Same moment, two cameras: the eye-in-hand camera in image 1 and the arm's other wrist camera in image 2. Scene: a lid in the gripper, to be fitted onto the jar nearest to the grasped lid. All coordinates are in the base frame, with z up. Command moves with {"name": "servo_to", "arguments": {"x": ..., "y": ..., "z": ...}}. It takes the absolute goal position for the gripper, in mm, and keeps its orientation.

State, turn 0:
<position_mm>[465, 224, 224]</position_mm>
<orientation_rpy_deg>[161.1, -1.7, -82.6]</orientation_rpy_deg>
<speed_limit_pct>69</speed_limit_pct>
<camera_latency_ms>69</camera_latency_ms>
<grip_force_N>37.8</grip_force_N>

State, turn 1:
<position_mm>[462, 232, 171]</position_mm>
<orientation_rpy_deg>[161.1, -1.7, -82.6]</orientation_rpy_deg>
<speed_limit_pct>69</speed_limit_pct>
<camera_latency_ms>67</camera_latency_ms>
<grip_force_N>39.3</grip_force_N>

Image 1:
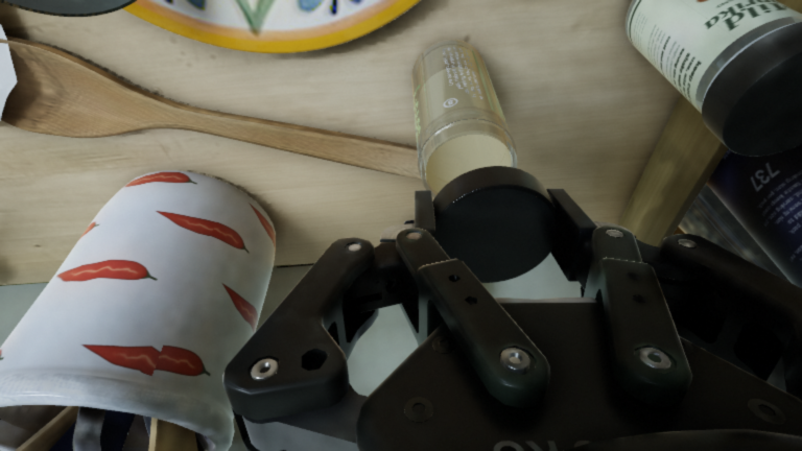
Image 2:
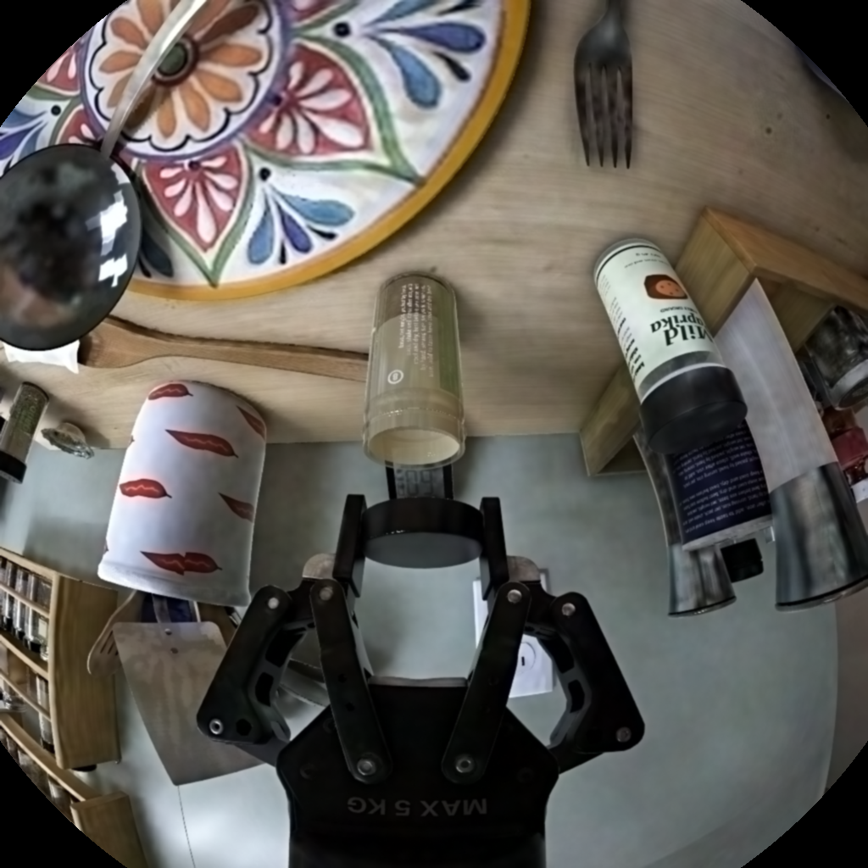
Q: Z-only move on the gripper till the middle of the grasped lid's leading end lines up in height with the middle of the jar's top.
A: {"name": "servo_to", "arguments": {"x": 462, "y": 232, "z": 138}}
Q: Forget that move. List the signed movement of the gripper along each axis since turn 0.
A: [-3, 8, -53]
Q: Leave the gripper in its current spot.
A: {"name": "servo_to", "arguments": {"x": 462, "y": 232, "z": 171}}
